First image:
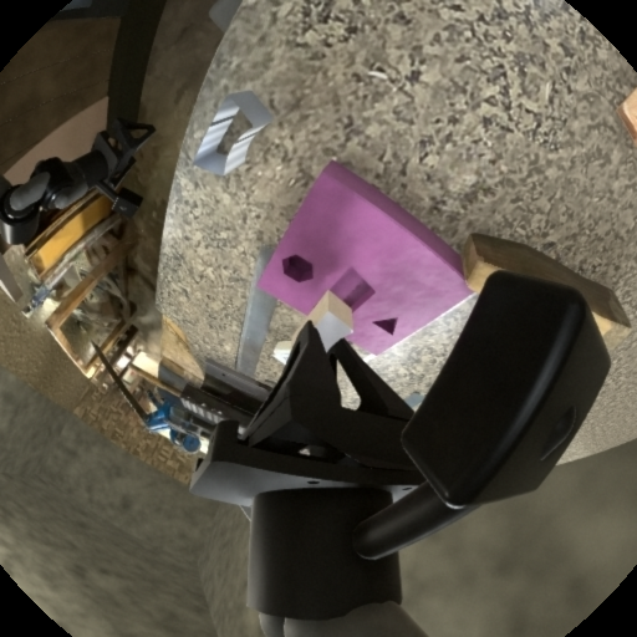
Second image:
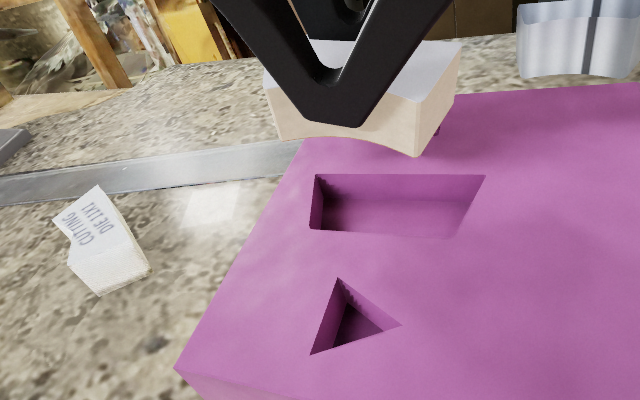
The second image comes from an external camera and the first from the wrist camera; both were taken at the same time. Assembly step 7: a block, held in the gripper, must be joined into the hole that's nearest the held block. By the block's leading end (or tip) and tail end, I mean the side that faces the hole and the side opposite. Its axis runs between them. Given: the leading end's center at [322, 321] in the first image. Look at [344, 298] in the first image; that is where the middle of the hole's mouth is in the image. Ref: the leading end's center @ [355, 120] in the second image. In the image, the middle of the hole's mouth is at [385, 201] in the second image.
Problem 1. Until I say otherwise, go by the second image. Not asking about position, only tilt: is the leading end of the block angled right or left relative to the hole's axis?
Left

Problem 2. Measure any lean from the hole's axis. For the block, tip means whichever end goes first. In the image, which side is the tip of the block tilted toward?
Left

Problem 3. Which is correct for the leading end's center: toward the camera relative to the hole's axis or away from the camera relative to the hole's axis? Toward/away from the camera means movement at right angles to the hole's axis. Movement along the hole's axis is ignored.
Away

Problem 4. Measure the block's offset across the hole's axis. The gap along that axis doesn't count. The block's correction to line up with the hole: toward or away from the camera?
Toward

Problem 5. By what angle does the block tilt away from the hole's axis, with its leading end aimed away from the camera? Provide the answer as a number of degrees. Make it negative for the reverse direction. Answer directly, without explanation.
14

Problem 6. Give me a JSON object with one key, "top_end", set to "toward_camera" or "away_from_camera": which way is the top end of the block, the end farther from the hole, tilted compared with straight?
{"top_end": "toward_camera"}
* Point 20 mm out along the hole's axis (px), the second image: [372, 144]
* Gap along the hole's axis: 22 mm
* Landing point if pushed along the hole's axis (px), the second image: [370, 183]
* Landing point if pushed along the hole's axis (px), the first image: [331, 297]

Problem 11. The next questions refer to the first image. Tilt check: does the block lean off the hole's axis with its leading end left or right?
Left

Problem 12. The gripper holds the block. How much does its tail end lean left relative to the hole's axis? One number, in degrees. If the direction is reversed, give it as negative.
-13

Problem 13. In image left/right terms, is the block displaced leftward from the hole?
Yes

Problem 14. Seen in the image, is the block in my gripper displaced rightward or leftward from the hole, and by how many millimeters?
Leftward, 9 mm
